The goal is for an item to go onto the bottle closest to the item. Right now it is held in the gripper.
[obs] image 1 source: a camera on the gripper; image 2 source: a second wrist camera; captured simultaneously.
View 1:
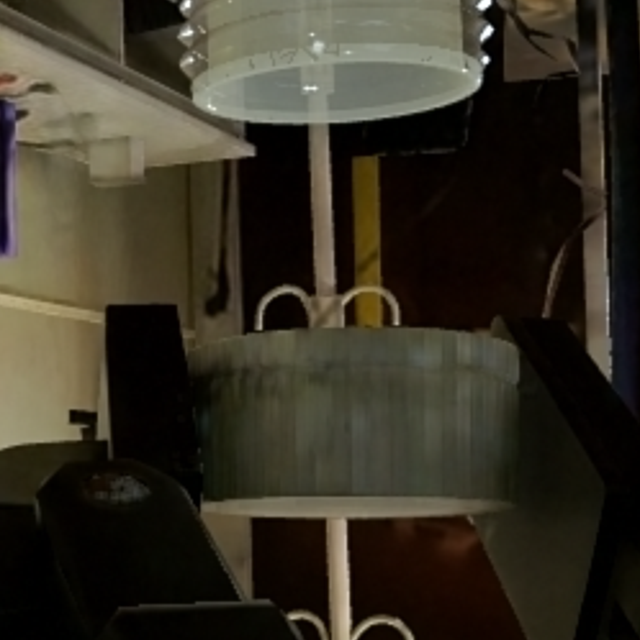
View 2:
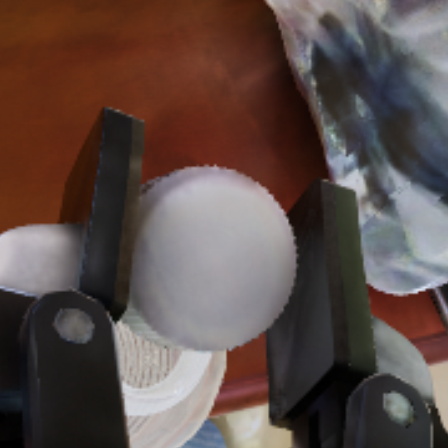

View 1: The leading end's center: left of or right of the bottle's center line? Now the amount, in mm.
0.5 mm right
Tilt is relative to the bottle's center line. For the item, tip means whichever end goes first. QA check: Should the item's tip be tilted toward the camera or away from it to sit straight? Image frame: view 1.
The tip should be tilted 5° toward the camera.
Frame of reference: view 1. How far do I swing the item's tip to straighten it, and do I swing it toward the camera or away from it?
5°, toward the camera
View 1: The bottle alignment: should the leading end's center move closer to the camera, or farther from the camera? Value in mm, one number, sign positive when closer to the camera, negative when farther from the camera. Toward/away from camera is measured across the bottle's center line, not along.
+10.6
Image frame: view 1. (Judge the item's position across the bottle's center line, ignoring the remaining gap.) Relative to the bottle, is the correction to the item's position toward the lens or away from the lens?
Toward the lens
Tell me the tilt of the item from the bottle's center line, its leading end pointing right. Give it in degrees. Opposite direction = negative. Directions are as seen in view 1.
+1
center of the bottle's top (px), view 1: [335, 94]
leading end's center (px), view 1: [349, 353]
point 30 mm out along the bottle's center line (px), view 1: [346, 435]
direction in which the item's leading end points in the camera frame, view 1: [0.01, -0.99, 0.12]
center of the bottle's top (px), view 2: [153, 332]
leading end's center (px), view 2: [184, 261]
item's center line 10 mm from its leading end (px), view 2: [202, 259]
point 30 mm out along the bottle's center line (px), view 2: [198, 320]
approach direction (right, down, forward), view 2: [-0.27, 0.18, 0.95]
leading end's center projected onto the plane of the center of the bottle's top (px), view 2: [152, 277]
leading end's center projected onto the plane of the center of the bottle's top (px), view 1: [341, 118]
